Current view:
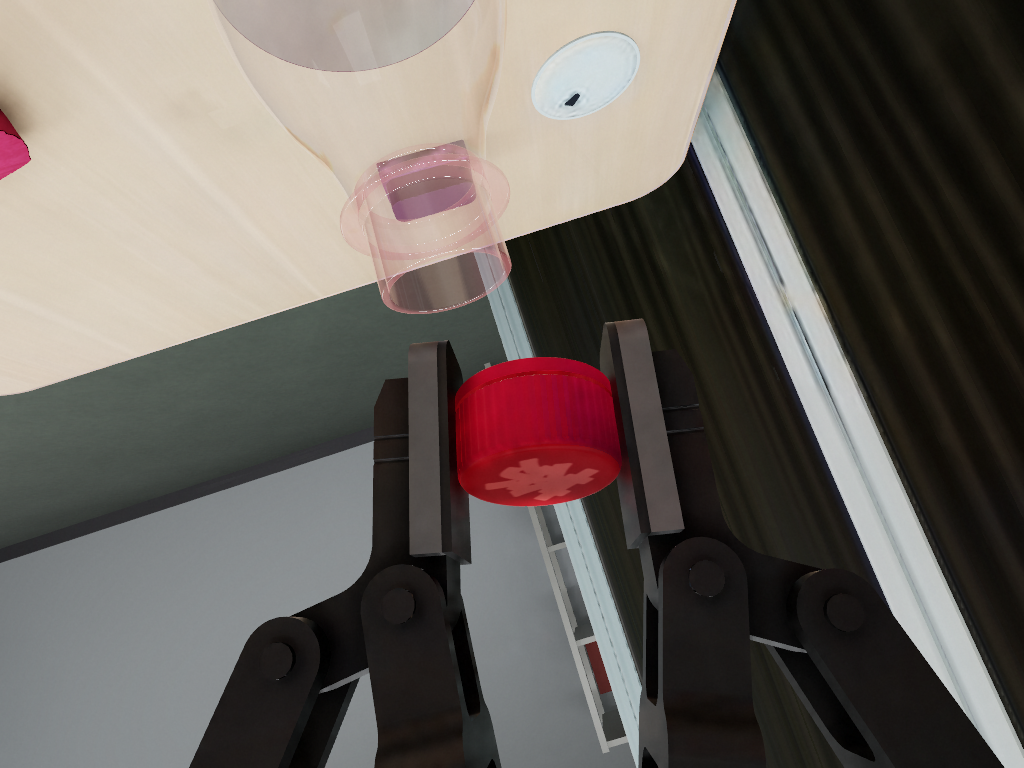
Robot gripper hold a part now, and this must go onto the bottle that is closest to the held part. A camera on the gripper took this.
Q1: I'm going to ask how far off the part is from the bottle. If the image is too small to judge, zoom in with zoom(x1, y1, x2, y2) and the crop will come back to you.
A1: zoom(280, 170, 630, 520)
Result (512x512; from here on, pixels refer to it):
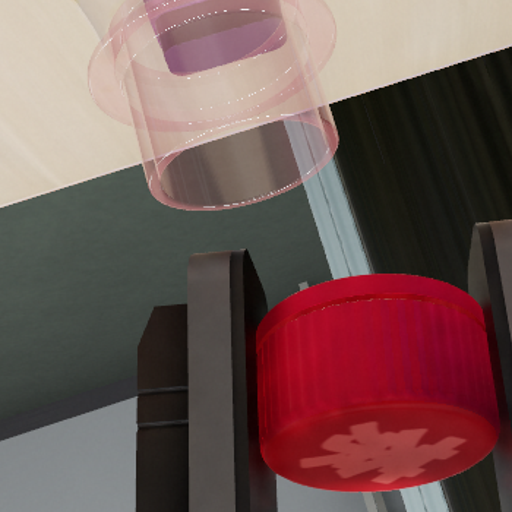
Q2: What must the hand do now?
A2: Swing the part's tail end 11° right and 17° farther from the camera, pivoting on its leading end. Move the part 8.8 mm left and 7.1 mm closer to the camera. Then guide it straight on.
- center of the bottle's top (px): (245, 167)
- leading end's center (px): (370, 335)
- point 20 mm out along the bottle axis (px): (289, 313)
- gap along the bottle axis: 24.0 mm
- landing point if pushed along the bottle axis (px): (316, 168)
